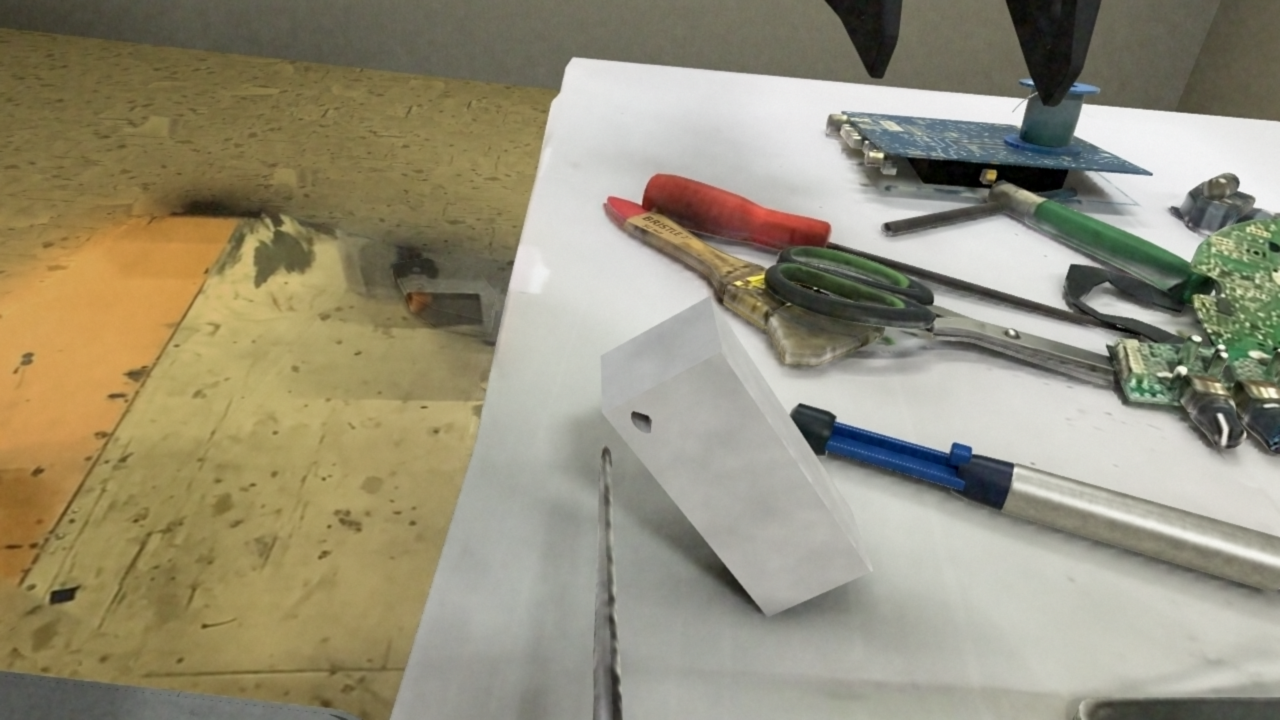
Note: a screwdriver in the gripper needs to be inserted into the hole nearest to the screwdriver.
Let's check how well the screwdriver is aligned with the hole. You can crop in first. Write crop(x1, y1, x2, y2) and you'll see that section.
crop(500, 360, 660, 520)
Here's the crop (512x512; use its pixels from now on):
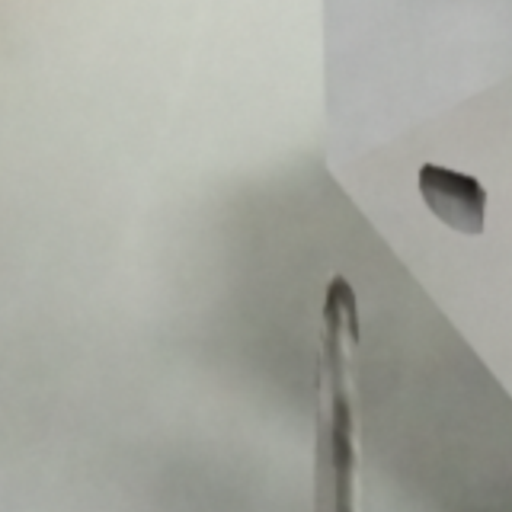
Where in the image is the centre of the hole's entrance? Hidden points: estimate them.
[456, 197]
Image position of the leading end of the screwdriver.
[340, 282]
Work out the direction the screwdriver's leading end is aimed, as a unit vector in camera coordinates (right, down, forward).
[-0.03, -0.51, 0.86]
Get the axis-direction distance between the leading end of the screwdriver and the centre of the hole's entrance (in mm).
10.2 mm
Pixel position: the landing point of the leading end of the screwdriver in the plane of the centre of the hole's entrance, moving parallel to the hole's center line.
[338, 198]
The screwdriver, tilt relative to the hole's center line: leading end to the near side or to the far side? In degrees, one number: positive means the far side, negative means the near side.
3
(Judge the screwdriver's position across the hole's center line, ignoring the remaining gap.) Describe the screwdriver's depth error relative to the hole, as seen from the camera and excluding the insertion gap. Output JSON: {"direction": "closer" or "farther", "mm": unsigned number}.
{"direction": "closer", "mm": 0.6}
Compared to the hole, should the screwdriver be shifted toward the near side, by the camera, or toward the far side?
Toward the far side, 0.6 mm.
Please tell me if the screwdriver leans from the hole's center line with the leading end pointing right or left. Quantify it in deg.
right, 1°
